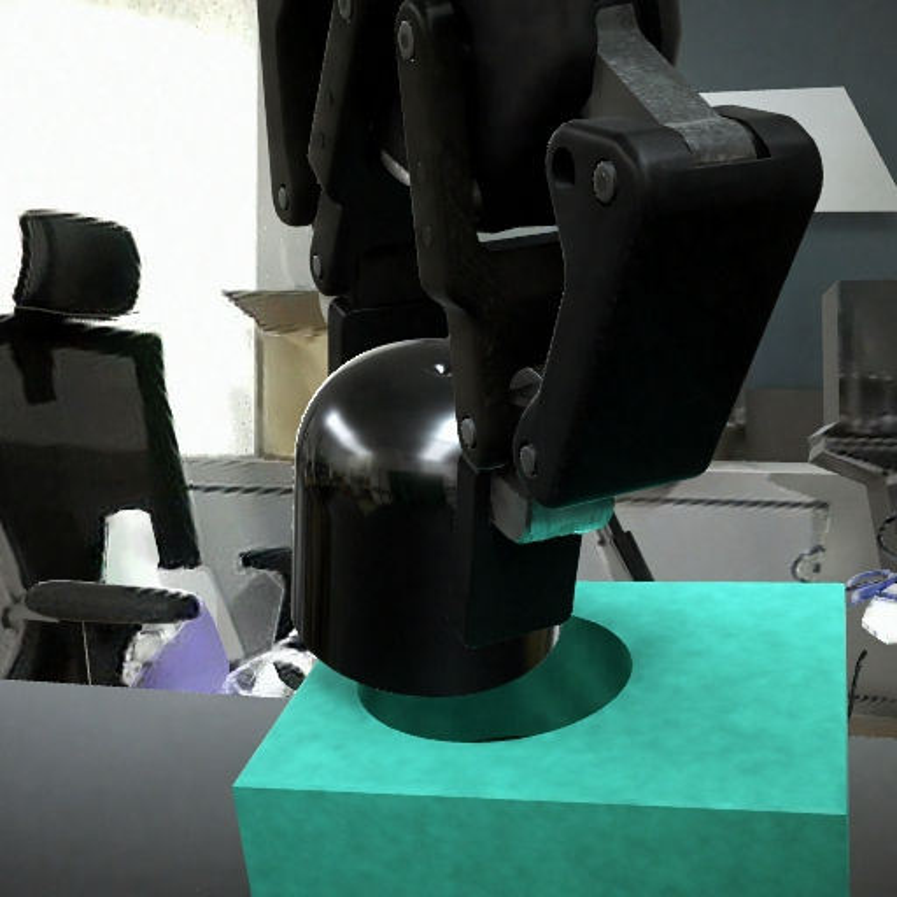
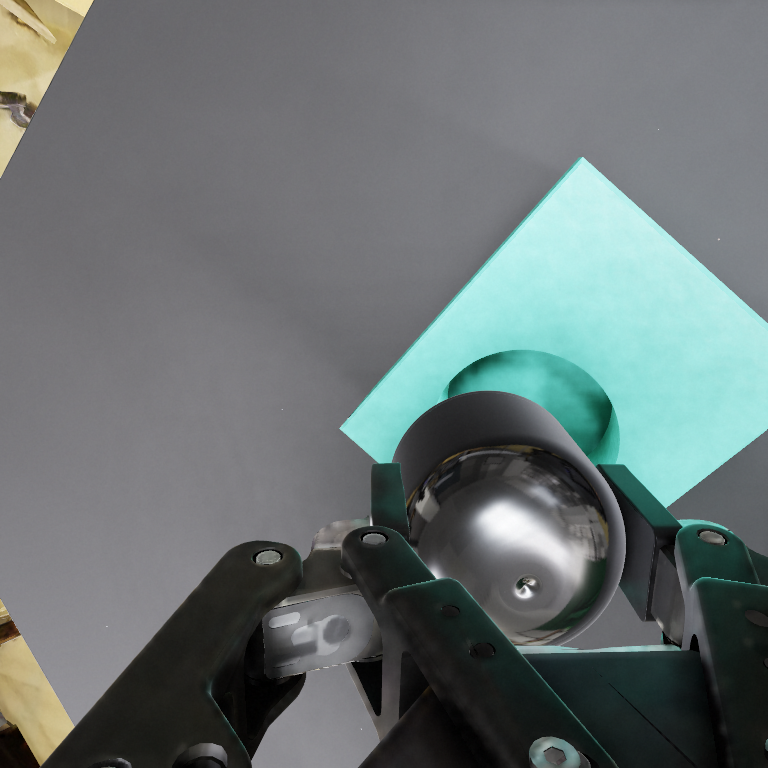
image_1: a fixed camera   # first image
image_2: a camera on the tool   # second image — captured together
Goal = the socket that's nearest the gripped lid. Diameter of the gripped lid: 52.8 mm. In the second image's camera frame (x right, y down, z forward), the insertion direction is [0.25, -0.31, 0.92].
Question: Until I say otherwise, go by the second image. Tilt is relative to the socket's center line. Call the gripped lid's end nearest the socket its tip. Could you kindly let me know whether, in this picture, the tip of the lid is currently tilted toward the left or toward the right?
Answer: The tip is tilted toward the left.
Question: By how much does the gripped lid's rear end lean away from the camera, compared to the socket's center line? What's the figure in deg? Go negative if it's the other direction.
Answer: -5
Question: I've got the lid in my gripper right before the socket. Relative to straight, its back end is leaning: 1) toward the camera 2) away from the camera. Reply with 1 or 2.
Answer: 1
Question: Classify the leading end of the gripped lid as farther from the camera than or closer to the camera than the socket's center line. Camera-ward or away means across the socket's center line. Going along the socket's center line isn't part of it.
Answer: Farther
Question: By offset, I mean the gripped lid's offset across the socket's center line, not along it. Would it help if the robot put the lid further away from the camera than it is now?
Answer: No
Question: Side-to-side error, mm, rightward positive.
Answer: -8.4 mm
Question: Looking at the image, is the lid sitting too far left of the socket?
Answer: Yes
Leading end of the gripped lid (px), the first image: [426, 606]
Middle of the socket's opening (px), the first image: [493, 670]
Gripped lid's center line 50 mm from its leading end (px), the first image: [442, 383]
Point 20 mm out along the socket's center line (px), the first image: [483, 576]
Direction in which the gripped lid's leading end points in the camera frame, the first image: [-0.06, 0.85, 0.53]
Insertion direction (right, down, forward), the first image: [0.11, 0.94, 0.33]
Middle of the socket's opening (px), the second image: [522, 438]
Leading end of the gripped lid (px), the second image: [483, 480]
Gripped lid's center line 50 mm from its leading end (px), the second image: [523, 580]
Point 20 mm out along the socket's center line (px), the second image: [517, 468]
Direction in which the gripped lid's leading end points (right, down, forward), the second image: [-0.02, -0.27, 0.96]
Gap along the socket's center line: 12.6 mm
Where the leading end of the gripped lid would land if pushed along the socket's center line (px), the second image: [487, 461]
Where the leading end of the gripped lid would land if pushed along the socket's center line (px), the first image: [433, 664]
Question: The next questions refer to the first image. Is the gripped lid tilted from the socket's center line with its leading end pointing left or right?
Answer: Left
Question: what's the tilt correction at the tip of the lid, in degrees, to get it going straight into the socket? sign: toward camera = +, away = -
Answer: +13°
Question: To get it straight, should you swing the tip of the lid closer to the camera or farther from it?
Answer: closer
